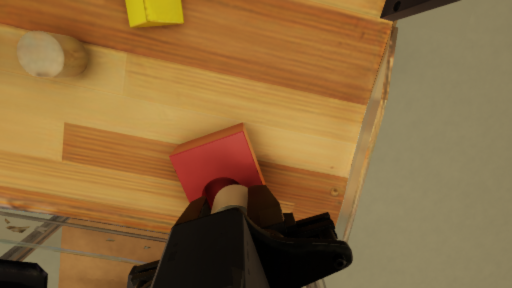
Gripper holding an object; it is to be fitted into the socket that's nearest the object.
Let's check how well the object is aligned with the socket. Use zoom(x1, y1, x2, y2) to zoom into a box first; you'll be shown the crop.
zoom(200, 140, 320, 260)
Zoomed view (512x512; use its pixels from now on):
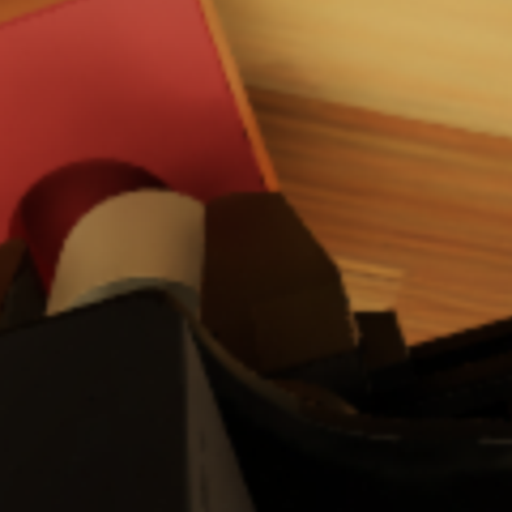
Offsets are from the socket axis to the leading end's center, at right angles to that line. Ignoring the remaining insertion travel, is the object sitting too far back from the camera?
No.
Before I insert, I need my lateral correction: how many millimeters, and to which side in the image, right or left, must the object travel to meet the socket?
8.5 mm, left
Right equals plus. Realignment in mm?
-8.5 mm
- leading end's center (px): [152, 276]
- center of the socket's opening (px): [100, 246]
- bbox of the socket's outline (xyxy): [7, 159, 194, 331]
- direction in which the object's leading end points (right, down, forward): [-0.03, -0.24, 0.97]
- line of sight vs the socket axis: 25°
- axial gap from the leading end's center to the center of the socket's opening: 18.0 mm
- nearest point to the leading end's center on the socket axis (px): [93, 297]
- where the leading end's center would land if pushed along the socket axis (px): [154, 227]
